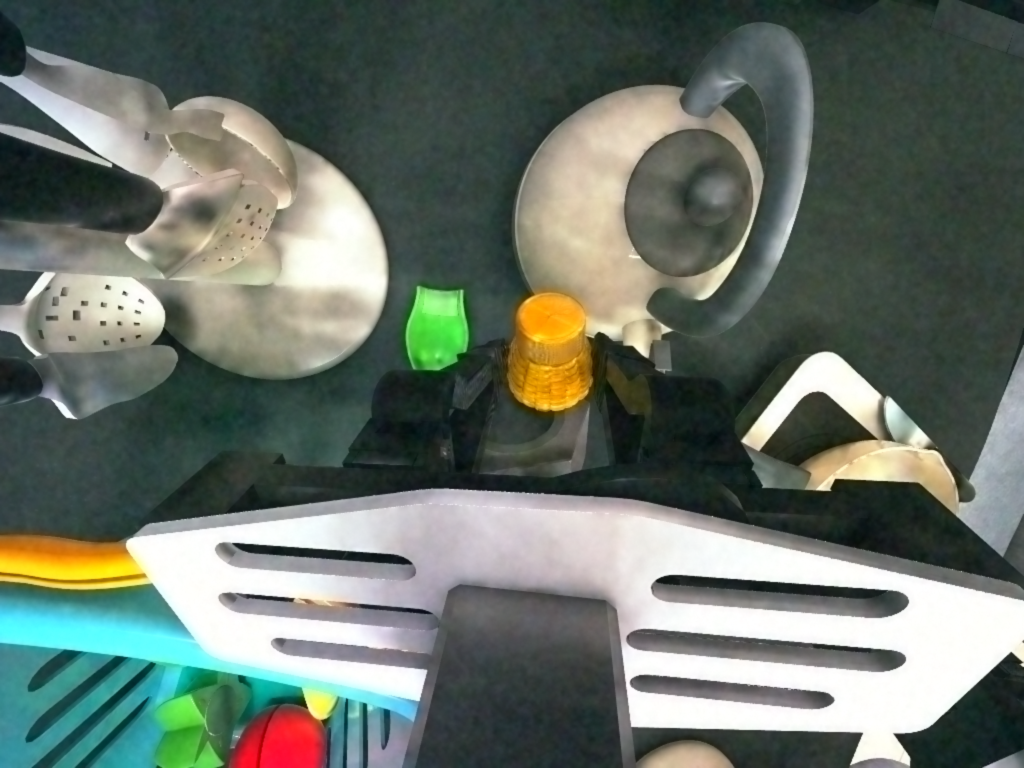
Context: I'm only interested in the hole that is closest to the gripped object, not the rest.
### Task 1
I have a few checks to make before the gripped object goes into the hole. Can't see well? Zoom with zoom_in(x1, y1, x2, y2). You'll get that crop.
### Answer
zoom_in(360, 170, 650, 460)
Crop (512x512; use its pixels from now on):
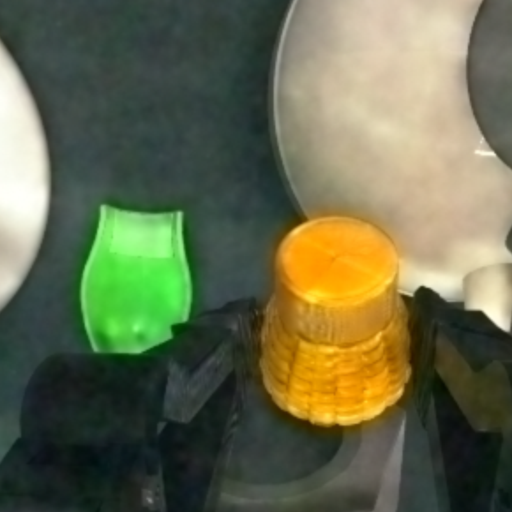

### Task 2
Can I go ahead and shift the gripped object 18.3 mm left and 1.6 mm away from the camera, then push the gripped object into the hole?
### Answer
Not yet. Tilt the gripped object's back end 18.4° away from the camera, pivoting on its leading end. Then make that move, and slide it straight in.

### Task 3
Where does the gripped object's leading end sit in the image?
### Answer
(334, 364)

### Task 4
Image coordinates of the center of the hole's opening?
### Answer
(268, 430)

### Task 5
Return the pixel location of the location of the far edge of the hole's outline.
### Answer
(269, 384)

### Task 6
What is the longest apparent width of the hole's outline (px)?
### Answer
149

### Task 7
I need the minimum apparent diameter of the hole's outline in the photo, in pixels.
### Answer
99

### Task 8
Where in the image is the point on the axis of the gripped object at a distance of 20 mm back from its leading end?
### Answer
(335, 315)

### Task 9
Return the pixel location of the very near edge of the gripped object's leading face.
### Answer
(339, 429)

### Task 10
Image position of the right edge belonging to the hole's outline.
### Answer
(343, 428)

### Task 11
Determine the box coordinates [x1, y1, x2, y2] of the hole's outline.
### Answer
[194, 384, 343, 484]

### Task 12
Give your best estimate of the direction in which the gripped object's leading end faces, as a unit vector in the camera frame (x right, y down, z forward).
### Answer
[0.07, 0.56, 0.83]

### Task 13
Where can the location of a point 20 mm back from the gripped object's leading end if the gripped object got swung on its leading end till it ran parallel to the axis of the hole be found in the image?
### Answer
(335, 297)

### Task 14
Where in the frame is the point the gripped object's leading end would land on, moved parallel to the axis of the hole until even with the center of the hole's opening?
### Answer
(334, 432)
